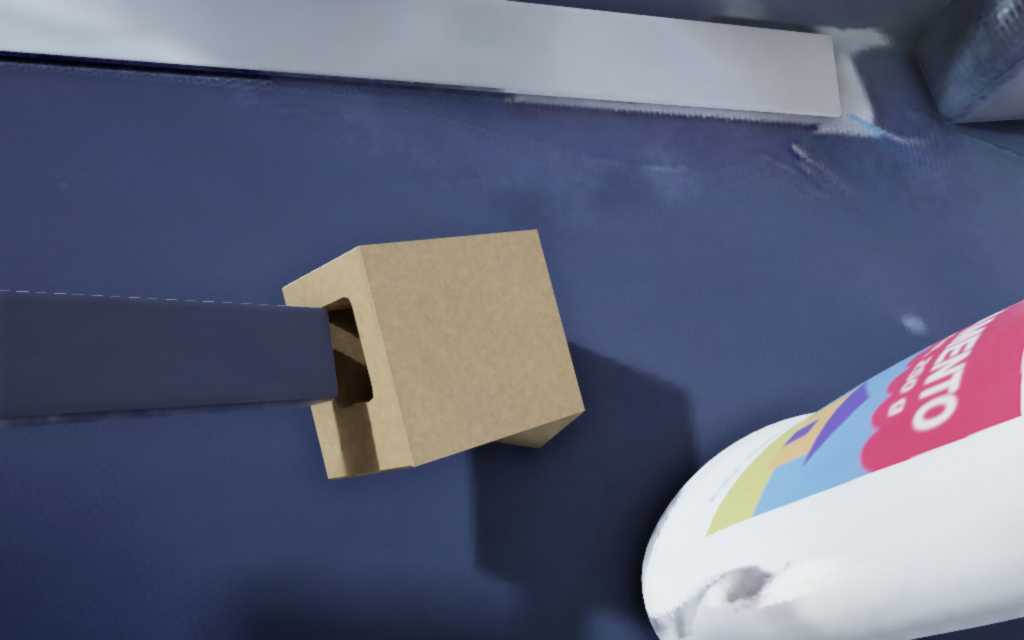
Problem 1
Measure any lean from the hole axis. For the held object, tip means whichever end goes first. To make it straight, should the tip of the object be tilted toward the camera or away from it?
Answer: The tip should be tilted 11° toward the camera.

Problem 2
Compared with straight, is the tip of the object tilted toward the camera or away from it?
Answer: The tip is tilted 11° away from the camera.

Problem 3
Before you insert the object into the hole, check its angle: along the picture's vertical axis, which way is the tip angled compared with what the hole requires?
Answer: Down

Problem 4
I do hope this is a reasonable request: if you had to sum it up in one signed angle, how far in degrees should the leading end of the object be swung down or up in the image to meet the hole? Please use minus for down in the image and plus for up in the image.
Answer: +8°

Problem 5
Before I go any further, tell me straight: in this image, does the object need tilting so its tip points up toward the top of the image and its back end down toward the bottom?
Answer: Yes
